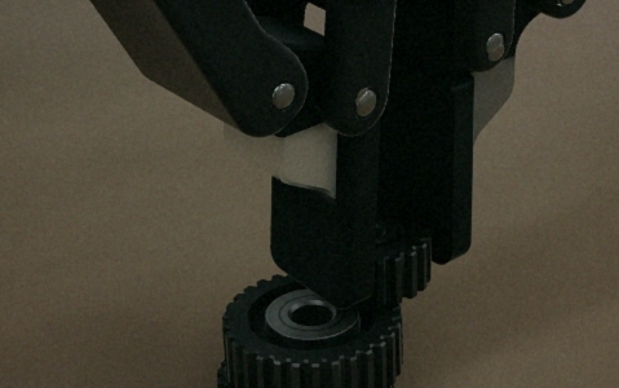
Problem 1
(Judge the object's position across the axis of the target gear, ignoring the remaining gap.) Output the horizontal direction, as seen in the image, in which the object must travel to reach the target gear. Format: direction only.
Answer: left
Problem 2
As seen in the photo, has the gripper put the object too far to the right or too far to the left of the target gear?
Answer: It has put it too far to the right.
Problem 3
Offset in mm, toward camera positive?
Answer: -11.2 mm
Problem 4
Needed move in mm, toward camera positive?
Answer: 11.2 mm
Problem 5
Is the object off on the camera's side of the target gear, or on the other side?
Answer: the other side
